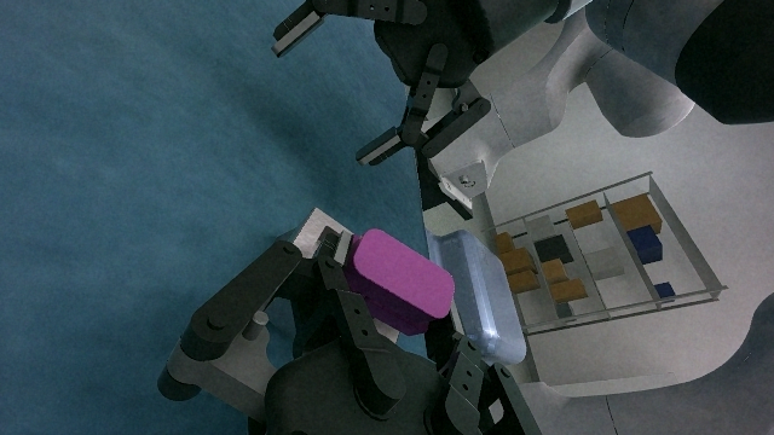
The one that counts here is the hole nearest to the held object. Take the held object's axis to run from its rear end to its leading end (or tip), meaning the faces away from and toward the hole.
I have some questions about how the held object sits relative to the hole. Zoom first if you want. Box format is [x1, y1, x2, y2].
[270, 210, 490, 430]
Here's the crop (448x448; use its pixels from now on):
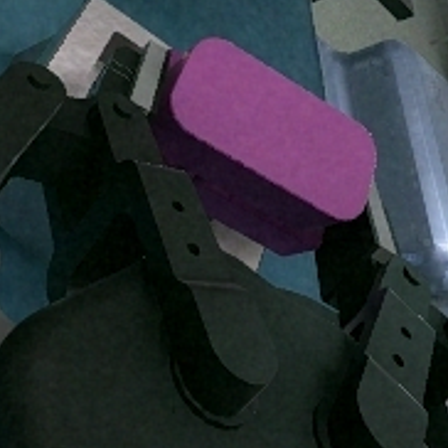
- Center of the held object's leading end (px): [216, 162]
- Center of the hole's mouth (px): [176, 124]
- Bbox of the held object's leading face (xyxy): [101, 67, 314, 259]
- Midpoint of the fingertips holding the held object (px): [244, 134]
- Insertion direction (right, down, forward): [-0.55, 0.42, 0.72]
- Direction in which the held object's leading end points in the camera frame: [-0.45, 0.41, 0.80]
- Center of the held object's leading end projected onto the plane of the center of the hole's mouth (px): [198, 170]
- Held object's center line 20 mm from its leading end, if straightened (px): [254, 144]
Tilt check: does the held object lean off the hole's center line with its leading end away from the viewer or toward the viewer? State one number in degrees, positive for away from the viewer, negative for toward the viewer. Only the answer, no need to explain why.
7
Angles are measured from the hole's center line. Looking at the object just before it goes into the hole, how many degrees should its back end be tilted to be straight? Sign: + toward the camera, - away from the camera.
-7°
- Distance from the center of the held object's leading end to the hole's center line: 16 mm
